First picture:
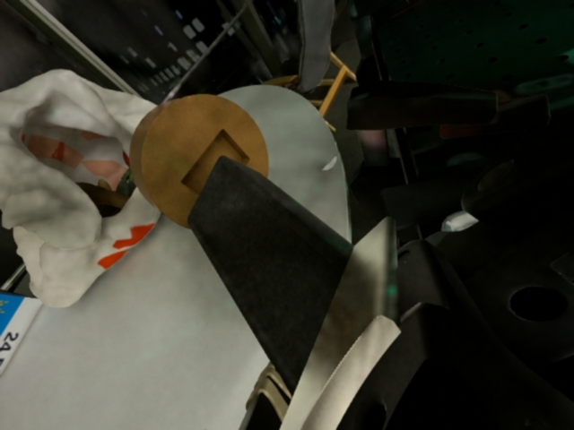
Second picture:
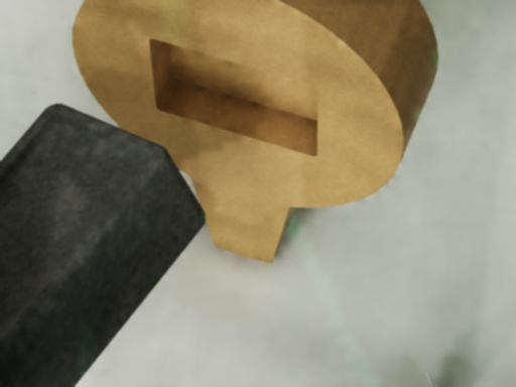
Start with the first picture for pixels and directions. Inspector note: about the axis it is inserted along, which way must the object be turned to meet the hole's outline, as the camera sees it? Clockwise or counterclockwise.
clockwise
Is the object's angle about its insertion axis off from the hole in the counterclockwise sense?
Yes.
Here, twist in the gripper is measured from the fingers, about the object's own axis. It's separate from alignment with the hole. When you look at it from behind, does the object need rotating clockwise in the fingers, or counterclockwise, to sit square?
clockwise
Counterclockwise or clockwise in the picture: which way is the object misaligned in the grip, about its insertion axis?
counterclockwise
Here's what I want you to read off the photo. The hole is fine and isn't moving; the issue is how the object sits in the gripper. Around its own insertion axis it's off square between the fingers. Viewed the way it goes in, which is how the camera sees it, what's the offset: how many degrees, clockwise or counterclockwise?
8 degrees counterclockwise
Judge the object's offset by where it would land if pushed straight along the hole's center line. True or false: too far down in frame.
True
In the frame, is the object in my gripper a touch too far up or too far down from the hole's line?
down
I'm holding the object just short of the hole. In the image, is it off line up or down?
down
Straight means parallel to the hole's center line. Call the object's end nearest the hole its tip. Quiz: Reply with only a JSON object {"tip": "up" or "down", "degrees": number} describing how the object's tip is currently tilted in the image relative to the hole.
{"tip": "up", "degrees": 17}
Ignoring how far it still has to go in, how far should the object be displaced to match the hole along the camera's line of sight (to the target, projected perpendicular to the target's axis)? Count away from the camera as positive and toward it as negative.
+10 mm
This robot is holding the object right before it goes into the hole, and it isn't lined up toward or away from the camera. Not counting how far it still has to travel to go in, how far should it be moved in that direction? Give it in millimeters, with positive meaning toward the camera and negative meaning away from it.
-10 mm
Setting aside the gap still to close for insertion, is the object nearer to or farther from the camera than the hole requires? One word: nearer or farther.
nearer
